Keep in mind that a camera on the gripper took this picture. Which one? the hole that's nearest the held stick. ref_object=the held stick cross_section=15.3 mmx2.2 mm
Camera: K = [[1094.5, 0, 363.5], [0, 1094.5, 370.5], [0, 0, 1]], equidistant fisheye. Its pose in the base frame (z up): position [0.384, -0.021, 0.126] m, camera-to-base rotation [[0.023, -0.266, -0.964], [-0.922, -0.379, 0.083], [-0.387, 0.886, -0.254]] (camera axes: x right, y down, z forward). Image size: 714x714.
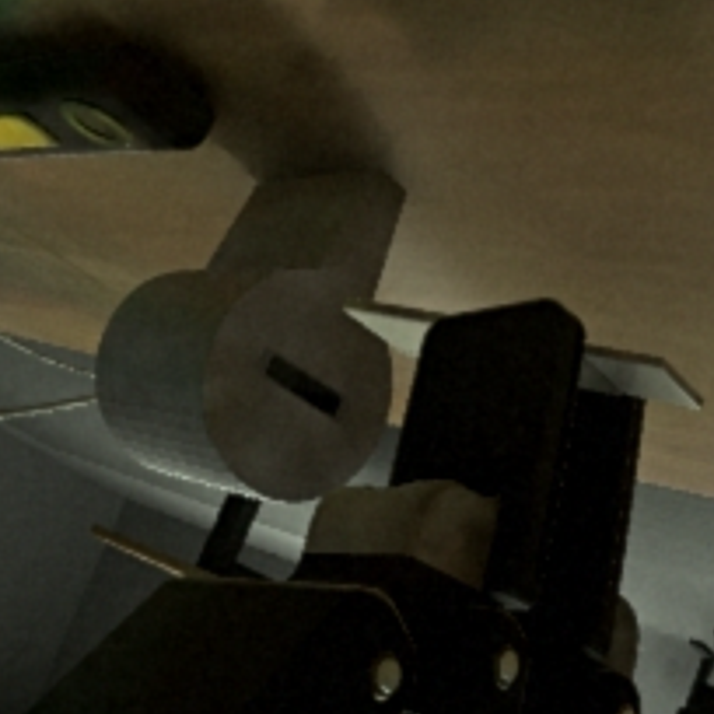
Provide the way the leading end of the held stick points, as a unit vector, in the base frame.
[-0.69, 0.72, -0.08]
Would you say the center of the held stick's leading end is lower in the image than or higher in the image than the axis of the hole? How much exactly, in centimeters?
1.1 cm higher
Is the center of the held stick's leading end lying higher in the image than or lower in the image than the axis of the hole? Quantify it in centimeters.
1.1 cm higher
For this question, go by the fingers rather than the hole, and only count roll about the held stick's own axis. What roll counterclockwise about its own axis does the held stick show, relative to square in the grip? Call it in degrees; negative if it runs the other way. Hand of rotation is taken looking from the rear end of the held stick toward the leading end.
+1
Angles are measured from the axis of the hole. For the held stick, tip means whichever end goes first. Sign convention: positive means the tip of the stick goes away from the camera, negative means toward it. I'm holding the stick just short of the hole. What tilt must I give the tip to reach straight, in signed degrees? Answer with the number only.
2
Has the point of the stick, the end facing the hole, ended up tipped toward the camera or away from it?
Toward the camera
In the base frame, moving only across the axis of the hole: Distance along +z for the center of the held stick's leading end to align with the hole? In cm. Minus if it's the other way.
+0.7
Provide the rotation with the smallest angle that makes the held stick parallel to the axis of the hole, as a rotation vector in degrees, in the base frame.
[3, 3, 4]
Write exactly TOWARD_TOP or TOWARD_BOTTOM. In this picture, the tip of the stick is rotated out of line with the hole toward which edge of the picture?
TOWARD_TOP
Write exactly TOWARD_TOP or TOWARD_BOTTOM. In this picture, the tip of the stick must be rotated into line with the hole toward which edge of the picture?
TOWARD_BOTTOM
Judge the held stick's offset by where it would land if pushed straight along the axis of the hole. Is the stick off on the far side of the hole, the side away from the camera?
No
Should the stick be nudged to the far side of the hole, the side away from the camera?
Yes
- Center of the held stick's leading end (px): (374, 325)
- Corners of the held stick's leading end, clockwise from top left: (345, 295), (408, 342), (402, 354), (338, 308)
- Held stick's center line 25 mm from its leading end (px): (495, 348)
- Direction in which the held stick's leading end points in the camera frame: [-0.65, -0.16, 0.75]
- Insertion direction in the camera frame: [-0.64, -0.06, 0.77]
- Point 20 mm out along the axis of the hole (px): (379, 395)
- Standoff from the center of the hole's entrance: 2.5 cm
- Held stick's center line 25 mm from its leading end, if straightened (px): (493, 330)
